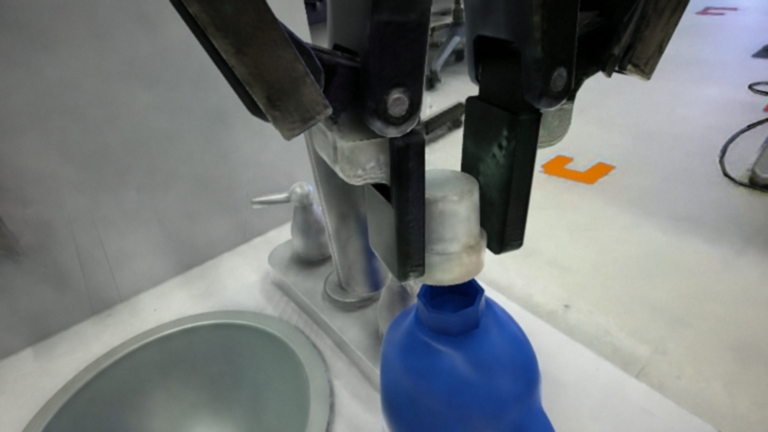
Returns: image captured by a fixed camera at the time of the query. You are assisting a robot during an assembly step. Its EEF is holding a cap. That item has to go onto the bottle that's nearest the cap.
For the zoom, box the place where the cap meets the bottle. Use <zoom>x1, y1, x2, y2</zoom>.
<zoom>360, 160, 570, 370</zoom>
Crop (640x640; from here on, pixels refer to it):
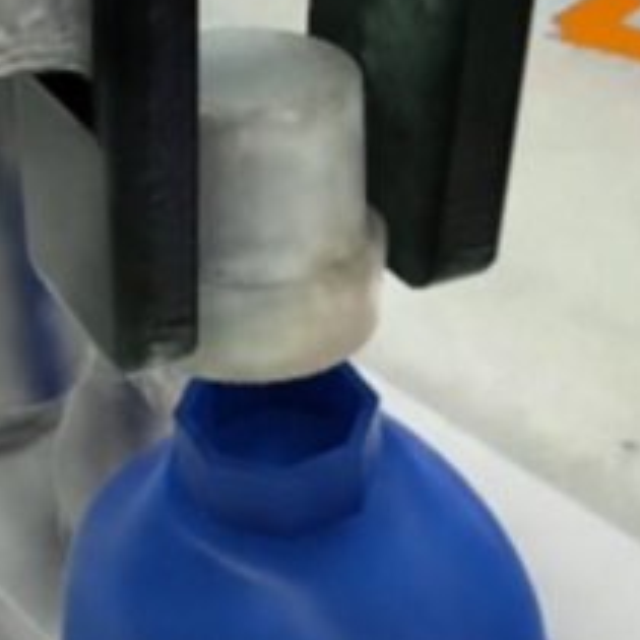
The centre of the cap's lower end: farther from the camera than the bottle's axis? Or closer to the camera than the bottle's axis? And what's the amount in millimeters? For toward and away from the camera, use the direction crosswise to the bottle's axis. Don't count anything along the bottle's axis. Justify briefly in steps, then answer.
Lower end at (240, 306), bottle at (274, 404)
Gap along the axis ≈ 13.9 mm
Pushed straight on, it lands at (250, 421)
Its miss has a component of 15.1 px closer to the camera
Scale that way ≈ 7.16 px/mm
Offset = 15.1 / 7.16 = 2.1 mm
Answer: Closer, 2.1 mm
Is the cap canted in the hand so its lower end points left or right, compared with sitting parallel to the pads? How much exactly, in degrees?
Left, 1 degree
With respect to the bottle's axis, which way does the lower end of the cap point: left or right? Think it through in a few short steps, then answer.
Lower end at (240, 306)
20 mm back along its center line: (247, 105)
If it were straight, that would be at (224, 118)
The difference has a component of 24.1 px right
At about 12.03 px/mm, that's 24.1 / 12.03 = 2.0 mm
Its tail end leans asin(2.0 / 20) = 6° that way, so its lower end points left
Answer: Left
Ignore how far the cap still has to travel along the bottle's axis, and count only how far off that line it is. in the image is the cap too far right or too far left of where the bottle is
too far left
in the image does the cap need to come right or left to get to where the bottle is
right
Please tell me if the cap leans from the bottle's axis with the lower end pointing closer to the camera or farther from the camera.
Closer
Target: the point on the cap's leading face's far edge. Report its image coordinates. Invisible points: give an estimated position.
(234, 238)
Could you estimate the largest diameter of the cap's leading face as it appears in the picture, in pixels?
277 px
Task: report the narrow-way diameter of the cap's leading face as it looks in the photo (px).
148 px
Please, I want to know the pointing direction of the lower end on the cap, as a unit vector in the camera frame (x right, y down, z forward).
[0.02, 0.89, 0.46]
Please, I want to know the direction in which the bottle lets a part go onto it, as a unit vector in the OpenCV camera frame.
[0.13, 0.83, 0.54]
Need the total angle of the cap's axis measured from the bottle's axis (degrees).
8 degrees
